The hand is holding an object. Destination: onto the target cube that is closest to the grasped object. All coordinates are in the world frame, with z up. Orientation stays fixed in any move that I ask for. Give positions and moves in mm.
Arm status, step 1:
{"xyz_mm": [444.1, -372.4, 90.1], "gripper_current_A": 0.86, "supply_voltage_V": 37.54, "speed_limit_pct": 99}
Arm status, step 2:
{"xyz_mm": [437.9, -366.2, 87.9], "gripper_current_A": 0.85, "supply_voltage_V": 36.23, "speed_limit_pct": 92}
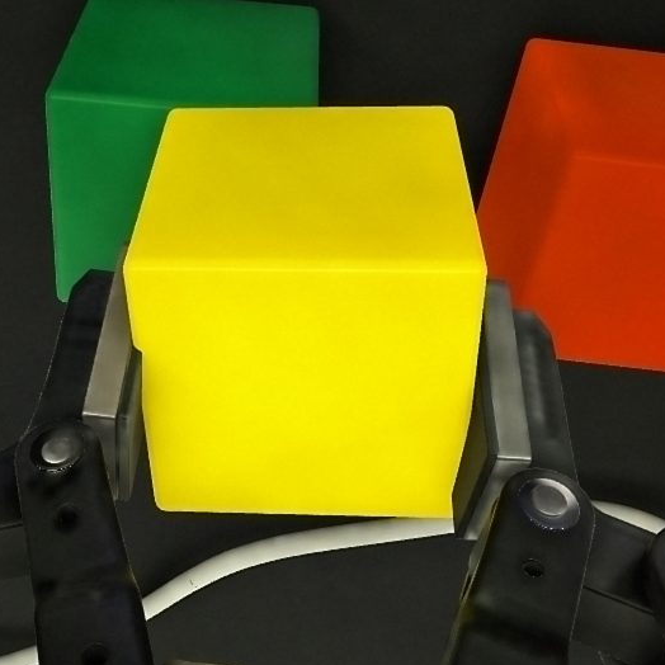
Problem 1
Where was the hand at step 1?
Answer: [444.1, -372.4, 90.1]

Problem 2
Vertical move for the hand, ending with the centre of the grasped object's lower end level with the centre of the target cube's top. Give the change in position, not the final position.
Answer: [0.0, 0.0, -4.4]

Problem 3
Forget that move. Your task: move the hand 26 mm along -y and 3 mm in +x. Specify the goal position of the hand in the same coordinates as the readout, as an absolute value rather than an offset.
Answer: [440.9, -392.2, 87.9]
